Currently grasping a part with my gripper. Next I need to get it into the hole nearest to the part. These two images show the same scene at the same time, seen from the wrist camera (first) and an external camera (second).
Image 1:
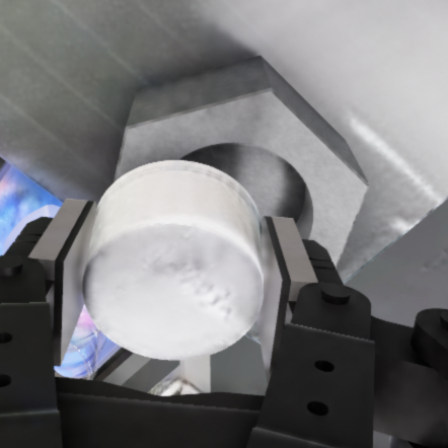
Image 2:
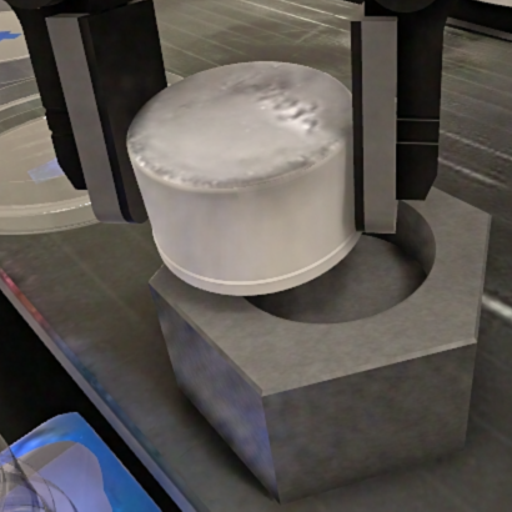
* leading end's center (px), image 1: (177, 232)
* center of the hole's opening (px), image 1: (229, 219)
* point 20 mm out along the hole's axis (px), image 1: (233, 262)
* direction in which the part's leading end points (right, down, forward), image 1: [0.04, -0.53, 0.85]
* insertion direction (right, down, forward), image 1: [0.03, -0.42, 0.90]
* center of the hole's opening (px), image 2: (332, 244)
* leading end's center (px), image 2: (264, 212)
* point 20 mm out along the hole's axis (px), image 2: (327, 160)
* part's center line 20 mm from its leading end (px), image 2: (248, 129)
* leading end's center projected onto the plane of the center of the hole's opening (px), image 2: (268, 242)
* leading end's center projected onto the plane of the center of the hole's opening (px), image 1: (178, 217)
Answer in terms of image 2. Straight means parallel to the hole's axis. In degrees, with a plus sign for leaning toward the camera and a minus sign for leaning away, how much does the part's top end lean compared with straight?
+7°
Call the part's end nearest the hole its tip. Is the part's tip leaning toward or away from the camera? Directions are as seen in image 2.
It's leaning away from the camera.
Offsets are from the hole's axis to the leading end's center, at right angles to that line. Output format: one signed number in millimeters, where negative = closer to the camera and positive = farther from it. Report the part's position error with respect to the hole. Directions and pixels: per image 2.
3
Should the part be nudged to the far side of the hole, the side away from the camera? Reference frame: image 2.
No
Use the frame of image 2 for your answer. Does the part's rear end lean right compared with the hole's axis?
no
